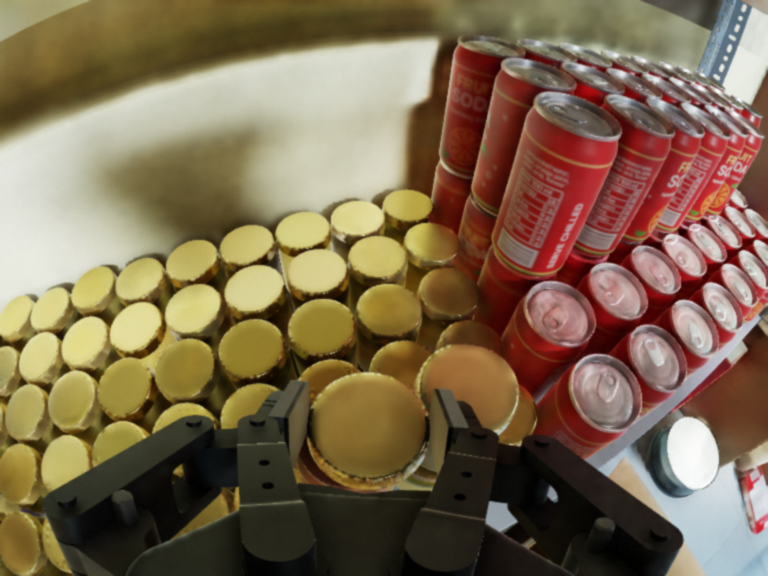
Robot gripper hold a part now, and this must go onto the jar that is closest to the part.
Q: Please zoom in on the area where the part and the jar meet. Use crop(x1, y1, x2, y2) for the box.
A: crop(240, 296, 520, 576)
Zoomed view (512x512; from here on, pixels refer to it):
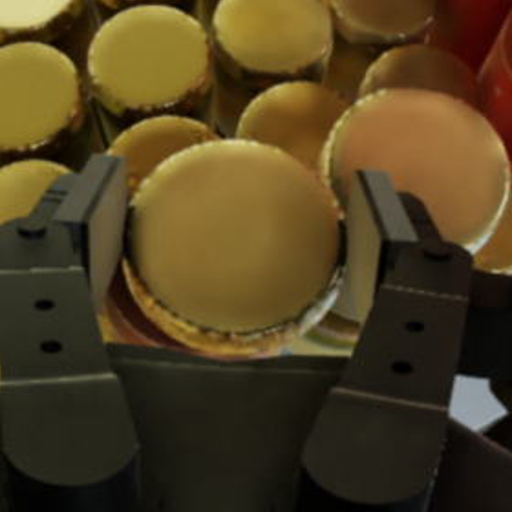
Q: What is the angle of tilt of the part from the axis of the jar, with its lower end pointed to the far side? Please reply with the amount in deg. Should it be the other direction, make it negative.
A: -7
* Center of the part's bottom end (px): [234, 250]
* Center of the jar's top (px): [191, 256]
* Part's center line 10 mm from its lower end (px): [235, 232]
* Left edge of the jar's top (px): [99, 258]
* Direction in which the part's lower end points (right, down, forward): [-0.06, 0.71, 0.70]
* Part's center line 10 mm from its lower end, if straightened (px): [234, 237]
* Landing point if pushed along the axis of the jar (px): [234, 256]
